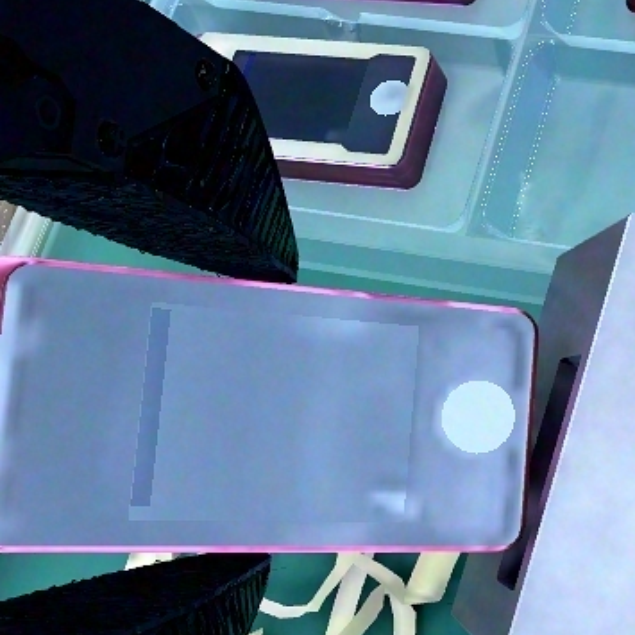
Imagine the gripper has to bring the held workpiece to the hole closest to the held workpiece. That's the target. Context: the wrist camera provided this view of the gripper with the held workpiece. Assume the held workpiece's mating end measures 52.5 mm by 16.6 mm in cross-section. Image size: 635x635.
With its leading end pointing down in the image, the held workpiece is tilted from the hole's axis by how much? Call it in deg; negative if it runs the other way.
-13

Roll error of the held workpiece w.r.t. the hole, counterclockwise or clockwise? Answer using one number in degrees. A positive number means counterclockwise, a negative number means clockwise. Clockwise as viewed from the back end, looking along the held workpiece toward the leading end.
-1

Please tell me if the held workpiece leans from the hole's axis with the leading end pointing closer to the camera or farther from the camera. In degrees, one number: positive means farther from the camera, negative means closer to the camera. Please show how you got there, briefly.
If it were straight, the held workpiece would be seen about 76° from end-on
It's seen about 76° from end-on
Its back end leans 76 - 76 = 0°
Answer: 0

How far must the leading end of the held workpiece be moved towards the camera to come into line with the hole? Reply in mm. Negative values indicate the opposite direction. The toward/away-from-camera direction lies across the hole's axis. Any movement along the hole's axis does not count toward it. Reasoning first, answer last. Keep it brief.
Leading end at (525, 428), hole at (538, 468)
Gap along the axis ≈ 6.0 mm
Pushed straight in, it lands at (550, 436)
Its miss has a component of 1.8 px closer to the camera
Scale that way ≈ 1.16 px/mm
Offset = 1.8 / 1.16 = 1.6 mm
Answer: -1.6

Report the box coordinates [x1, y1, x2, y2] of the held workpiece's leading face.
[508, 318, 542, 543]

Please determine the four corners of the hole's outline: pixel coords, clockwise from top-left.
(560, 358), (582, 353), (513, 592), (495, 579)

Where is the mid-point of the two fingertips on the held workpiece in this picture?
(271, 416)
